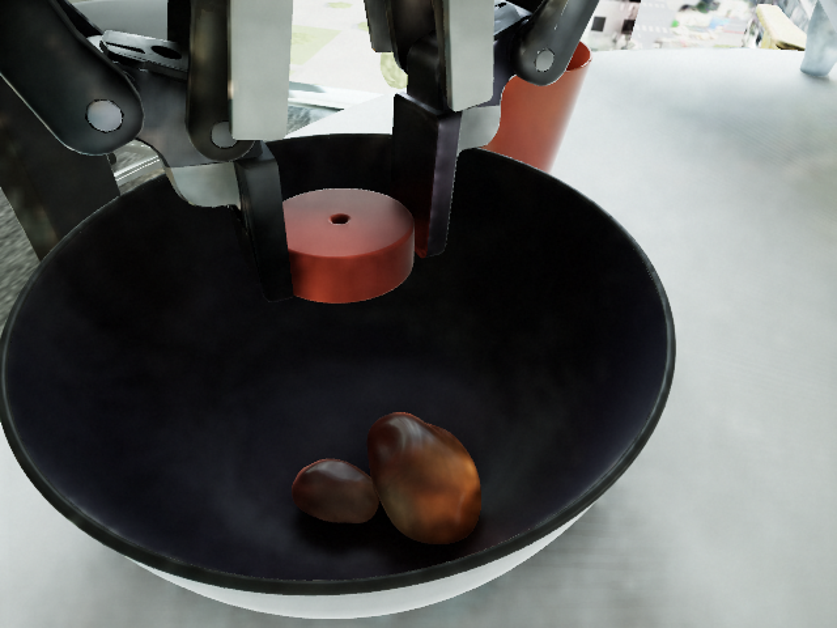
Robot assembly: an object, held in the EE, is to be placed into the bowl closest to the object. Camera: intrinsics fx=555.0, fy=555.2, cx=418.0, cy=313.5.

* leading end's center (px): (342, 262)
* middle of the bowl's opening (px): (351, 272)
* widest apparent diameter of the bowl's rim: 660 px
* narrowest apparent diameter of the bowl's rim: 437 px
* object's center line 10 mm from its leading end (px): (340, 229)
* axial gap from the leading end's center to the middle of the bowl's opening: 4 mm
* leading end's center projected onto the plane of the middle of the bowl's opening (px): (343, 274)
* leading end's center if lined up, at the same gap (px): (350, 260)

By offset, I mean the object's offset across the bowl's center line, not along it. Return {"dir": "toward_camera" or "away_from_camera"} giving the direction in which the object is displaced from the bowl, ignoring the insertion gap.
{"dir": "toward_camera"}

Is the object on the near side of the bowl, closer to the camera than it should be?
Yes

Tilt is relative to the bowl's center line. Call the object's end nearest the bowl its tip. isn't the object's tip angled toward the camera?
yes

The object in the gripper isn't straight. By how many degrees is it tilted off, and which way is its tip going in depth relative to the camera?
5°, tip toward the camera

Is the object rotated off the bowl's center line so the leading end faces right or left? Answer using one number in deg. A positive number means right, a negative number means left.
0
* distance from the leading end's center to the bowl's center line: 2 mm
